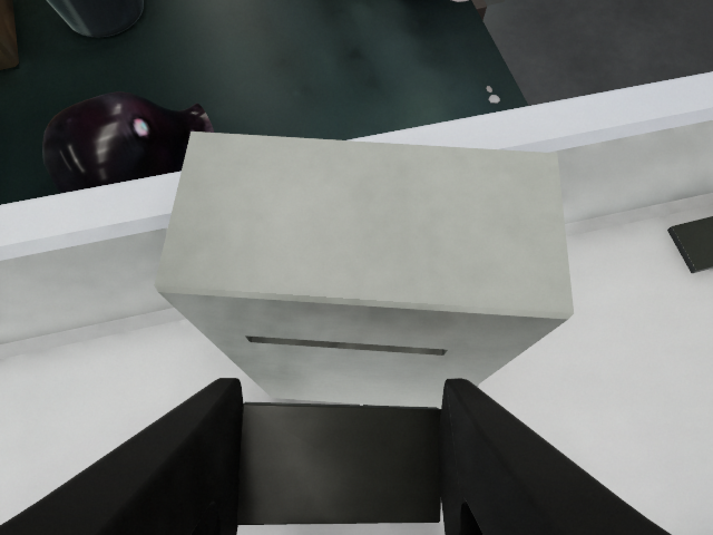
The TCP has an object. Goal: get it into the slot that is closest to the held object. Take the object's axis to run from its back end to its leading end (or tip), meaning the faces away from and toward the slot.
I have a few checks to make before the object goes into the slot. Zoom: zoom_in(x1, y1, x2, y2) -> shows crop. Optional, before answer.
zoom_in(150, 145, 540, 535)
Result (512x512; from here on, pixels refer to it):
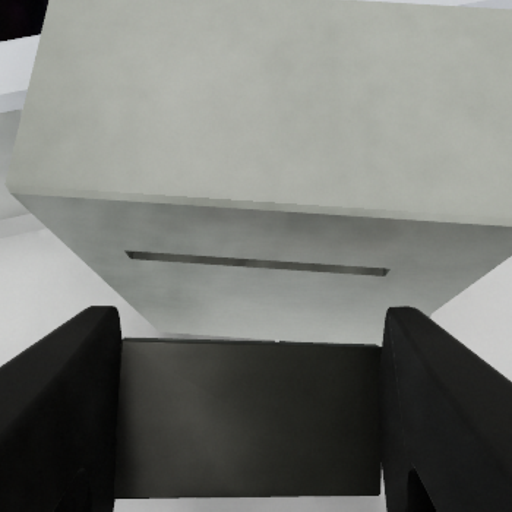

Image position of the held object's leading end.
(255, 341)

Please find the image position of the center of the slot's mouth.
(257, 263)

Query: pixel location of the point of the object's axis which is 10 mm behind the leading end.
(250, 440)

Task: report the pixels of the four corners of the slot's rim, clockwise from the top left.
(123, 250), (390, 268), (385, 276), (130, 259)

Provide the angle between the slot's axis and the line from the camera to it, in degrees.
76

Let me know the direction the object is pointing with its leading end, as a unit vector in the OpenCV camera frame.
[0.05, -0.99, 0.16]

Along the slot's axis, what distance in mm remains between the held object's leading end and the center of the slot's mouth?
8 mm

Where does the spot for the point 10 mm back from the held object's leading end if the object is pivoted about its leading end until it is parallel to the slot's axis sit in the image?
(247, 443)

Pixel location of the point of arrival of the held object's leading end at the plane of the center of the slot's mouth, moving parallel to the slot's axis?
(261, 264)

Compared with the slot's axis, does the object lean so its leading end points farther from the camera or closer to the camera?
Closer

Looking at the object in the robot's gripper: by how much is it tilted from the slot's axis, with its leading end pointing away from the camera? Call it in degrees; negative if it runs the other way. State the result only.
-13

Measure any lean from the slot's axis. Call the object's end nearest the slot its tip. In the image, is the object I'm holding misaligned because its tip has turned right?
No

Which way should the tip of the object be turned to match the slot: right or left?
Right

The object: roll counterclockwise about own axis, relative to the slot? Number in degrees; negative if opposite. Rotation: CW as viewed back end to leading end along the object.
-11

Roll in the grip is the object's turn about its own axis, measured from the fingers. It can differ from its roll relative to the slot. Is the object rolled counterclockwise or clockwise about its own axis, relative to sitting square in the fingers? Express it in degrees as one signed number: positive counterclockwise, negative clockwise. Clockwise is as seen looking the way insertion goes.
-10
